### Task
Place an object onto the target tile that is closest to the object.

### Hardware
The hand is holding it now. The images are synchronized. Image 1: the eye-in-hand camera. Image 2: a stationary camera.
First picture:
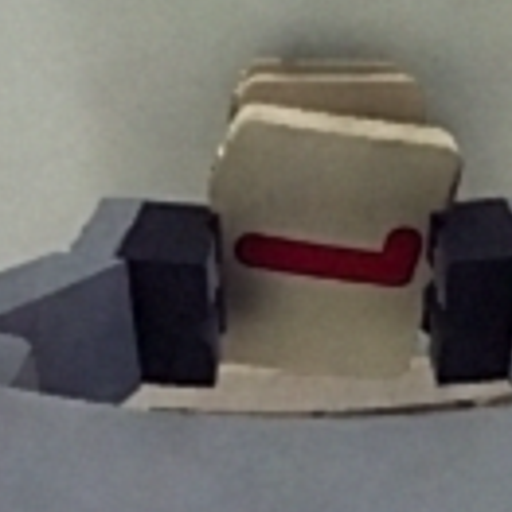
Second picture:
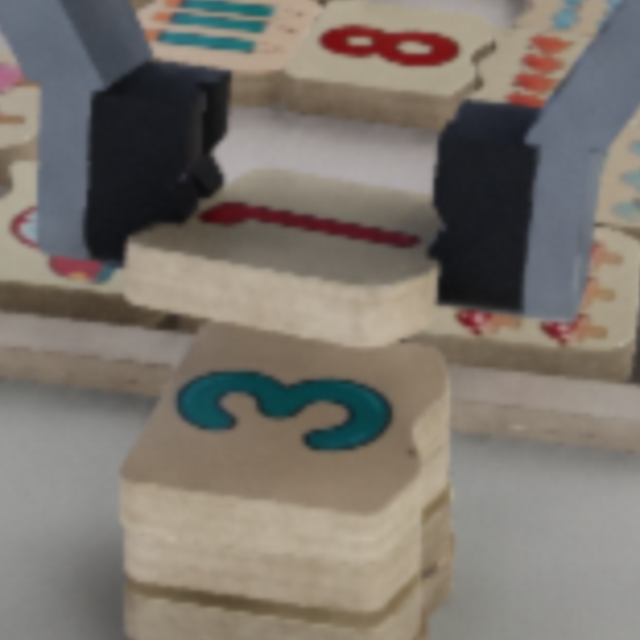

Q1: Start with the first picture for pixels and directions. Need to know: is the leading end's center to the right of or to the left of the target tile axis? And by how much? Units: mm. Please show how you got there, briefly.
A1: Leading end at (317, 242), target tile at (327, 199)
Gap along the axis ≈ 13.9 mm
Pushed straight on, it lands at (316, 210)
Its miss has a component of 11.9 px to the left
Scale that way ≈ 7.03 px/mm
Offset = 11.9 / 7.03 = 1.7 mm
=> left, 1.7 mm
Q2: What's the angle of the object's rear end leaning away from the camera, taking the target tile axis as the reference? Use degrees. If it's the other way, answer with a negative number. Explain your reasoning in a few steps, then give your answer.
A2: If it were straight, the object would be seen about 20° from end-on
It's seen about 30° from end-on
Its rear end leans 30 - 20 = 10° further from the camera, so its leading end points nearer to the camera
=> 10
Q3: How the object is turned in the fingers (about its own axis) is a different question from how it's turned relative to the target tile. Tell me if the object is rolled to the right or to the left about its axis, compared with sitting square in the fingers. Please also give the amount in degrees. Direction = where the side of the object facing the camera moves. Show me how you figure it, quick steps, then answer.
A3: Across its leading end, its midline runs from (205, 224) to (428, 253)
Square in the fingers, that would run from (204, 239) to (430, 239)
So it's rolled about 9° to the right
=> right, 9°
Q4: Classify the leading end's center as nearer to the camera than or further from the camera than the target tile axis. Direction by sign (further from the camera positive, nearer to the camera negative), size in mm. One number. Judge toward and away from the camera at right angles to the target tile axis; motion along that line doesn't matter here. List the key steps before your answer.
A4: The first picture: leading end at (317, 242), target tile at (327, 199)
The second picture: leading end at (321, 281), target tile at (298, 410)
Let g be the gap along the axis, d the offset away from the first picture's camera, and s the offset to the right in the first picture
s ≈ -1.7 mm
In the first picture it looks 5.5 mm out along the axis: 0.29 g + 0.96 d + 0.03 s = 5.5
In the second picture it looks 12.8 mm out along the axis: 0.87 g + 0.49 d + 0.06 s = 12.8
Solving: g = 13.9 mm, d = 1.6 mm
=> 1.6
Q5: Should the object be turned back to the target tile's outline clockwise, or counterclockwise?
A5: counterclockwise
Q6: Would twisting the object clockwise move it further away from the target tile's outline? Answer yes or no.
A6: Yes
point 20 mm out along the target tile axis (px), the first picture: (332, 246)
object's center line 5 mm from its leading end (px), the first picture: (318, 262)
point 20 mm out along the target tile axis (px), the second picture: (304, 230)
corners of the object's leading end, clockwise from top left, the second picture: (113, 301), (256, 218), (508, 263), (397, 355)
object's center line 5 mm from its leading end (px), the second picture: (325, 232)
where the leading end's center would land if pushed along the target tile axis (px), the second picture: (316, 404)
